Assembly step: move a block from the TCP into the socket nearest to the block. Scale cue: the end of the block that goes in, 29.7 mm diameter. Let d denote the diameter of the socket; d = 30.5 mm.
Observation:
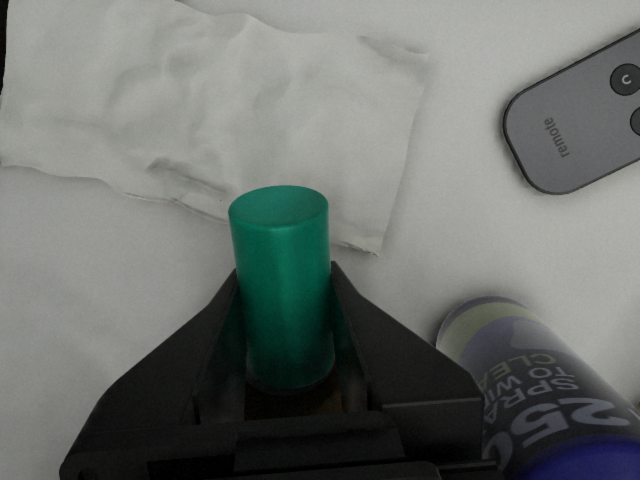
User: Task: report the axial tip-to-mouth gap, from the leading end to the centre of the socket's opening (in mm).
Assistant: 7.5 mm

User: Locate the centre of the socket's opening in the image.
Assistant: (287, 356)

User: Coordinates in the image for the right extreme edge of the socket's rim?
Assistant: (327, 352)

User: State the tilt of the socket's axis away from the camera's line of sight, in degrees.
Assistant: 42°

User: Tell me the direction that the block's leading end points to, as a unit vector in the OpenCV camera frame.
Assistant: [0.05, 0.87, 0.49]

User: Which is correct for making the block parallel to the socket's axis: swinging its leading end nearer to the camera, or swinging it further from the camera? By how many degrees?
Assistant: further, 7°

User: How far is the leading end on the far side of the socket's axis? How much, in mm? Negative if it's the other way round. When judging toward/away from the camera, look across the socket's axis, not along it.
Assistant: -7.9

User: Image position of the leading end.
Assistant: (292, 358)

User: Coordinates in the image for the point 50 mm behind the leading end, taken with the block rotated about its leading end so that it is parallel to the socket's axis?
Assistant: (283, 243)

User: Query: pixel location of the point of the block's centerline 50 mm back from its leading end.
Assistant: (280, 233)

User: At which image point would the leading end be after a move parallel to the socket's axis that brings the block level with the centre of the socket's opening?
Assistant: (293, 372)

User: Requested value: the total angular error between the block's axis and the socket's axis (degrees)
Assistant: 7°
